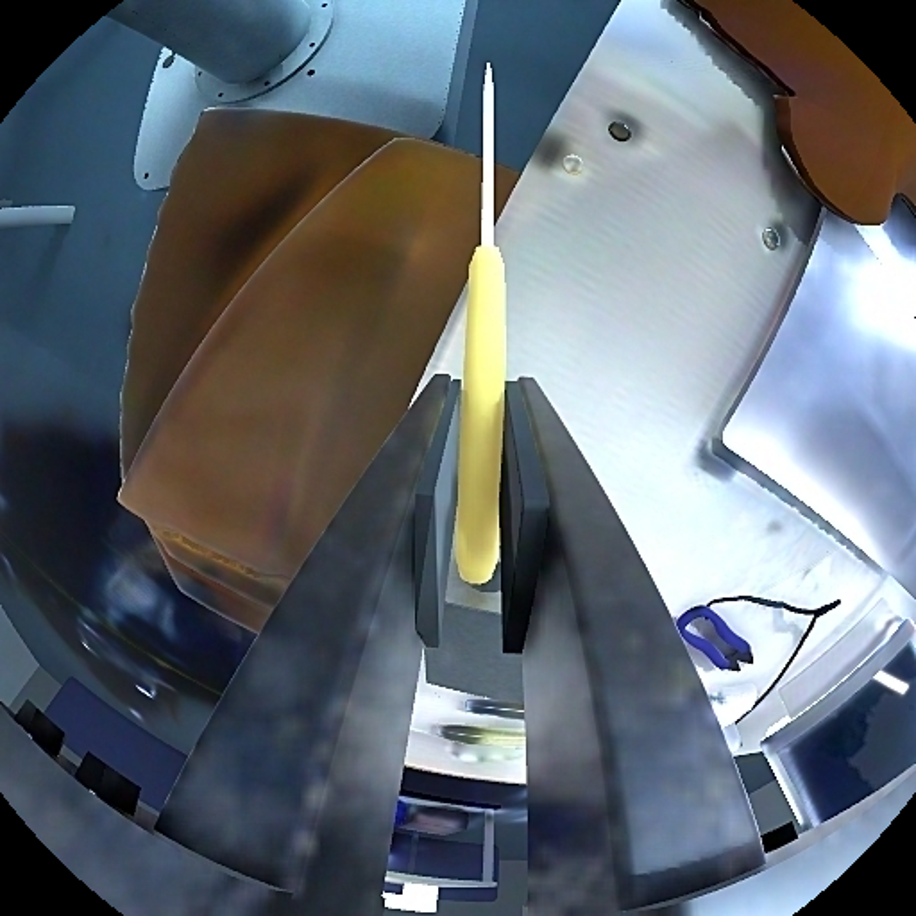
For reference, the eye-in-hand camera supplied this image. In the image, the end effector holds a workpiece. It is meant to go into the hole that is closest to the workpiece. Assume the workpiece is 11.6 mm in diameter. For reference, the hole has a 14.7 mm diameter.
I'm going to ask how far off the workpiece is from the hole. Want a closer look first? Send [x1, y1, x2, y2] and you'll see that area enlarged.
[340, 420, 580, 660]
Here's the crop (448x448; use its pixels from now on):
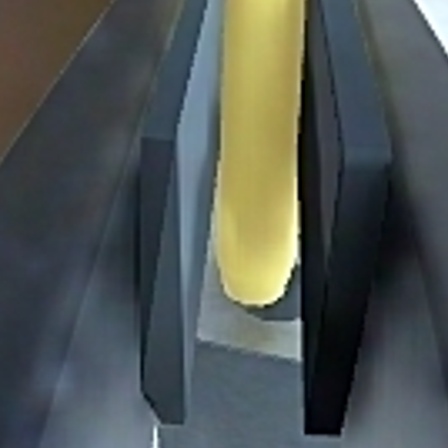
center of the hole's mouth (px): (277, 289)
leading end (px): (253, 295)
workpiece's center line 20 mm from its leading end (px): (259, 184)
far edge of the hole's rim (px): (279, 260)
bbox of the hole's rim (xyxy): [231, 261, 323, 321]
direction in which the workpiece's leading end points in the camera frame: [-0.01, 0.92, 0.40]
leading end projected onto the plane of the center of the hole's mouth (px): (252, 310)
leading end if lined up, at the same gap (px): (278, 274)
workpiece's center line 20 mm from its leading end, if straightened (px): (260, 186)

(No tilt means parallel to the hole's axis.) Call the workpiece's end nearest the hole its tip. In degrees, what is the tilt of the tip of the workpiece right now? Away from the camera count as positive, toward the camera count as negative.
-2°

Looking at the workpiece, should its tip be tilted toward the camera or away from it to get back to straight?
away

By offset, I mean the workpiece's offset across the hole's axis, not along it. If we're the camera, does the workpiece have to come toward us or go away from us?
away from us

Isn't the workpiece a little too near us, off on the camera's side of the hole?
Yes

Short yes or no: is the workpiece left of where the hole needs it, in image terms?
Yes
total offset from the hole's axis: 6.3 mm
